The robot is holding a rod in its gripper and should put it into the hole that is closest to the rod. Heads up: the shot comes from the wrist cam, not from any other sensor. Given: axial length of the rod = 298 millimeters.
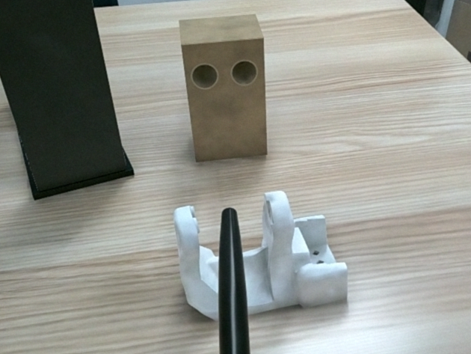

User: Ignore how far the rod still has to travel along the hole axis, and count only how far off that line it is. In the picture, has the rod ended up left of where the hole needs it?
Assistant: No
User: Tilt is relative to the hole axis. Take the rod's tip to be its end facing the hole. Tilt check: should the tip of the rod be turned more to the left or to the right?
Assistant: left
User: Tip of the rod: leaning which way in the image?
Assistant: Right
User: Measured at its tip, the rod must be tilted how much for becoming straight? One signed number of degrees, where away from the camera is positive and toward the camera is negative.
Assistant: +6°
